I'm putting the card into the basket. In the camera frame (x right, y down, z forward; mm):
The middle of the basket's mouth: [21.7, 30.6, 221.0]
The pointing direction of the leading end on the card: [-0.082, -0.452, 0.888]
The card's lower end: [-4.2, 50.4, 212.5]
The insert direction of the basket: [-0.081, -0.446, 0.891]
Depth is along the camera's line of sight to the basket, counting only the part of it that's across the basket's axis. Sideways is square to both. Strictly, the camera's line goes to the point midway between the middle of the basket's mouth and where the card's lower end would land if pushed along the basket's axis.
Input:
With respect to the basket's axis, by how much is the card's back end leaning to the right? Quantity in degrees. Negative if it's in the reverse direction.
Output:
0.0
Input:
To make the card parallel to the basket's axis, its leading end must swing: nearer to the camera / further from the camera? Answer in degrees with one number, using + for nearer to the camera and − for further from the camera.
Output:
-0.4
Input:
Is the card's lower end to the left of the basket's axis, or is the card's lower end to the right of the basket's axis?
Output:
Left
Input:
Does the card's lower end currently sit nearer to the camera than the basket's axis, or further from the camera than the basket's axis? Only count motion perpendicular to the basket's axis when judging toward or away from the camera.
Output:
Further
